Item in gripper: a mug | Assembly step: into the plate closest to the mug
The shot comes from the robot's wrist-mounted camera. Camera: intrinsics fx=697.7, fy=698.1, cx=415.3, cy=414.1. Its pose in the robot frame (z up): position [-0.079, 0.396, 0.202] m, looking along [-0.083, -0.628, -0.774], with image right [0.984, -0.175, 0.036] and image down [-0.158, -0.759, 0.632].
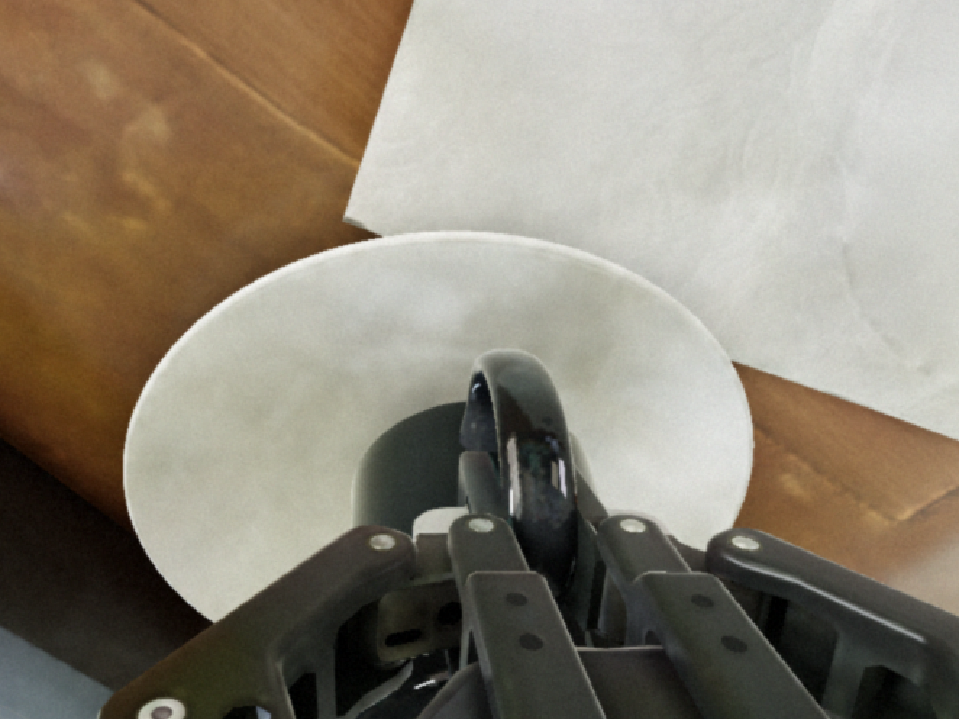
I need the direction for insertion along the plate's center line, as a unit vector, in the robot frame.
[0.00, 0.00, -1.00]
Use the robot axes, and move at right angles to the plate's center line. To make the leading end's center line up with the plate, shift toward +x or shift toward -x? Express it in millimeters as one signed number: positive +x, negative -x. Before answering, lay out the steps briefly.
Move to the right ≈ -12.9 mm, along [1.00, -0.07, 0.00]
Move further from the camera ≈ 14.5 mm, along [-0.07, -1.00, 0.00]
x: -12.9 × 1.0 + 14.5 × -0.07 = -13.9 mm
Answer: -13.9
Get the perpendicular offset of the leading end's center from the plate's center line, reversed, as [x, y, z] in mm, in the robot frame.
[-13.9, -13.6, 0.0]
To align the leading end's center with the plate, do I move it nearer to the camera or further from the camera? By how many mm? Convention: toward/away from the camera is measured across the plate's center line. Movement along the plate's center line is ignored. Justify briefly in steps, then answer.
Leading end at x=471, y=491, plate at x=437, y=519
Gap along the axis ≈ 2.2 mm
Pushed straight in, it lands at x=470, y=487
Its miss has a component of 28.3 px nearer to the camera
Scale that way ≈ 1.94 px/mm
Offset = 28.3 / 1.94 = 14.6 mm
Answer: 14.6 mm further
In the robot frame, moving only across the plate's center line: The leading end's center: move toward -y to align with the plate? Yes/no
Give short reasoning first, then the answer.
Move to the right ≈ -12.9 mm, along [1.00, -0.07, 0.00]
Move further from the camera ≈ 14.5 mm, along [-0.07, -1.00, 0.00]
y: -12.9 × -0.07 + 14.5 × -1.0 = -13.6 mm
Answer: yes
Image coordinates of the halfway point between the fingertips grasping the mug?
x=510, y=488
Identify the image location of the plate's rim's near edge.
x=401, y=247
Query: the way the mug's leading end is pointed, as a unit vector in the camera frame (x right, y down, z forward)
[-0.03, -0.63, 0.78]
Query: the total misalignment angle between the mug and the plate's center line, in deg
1
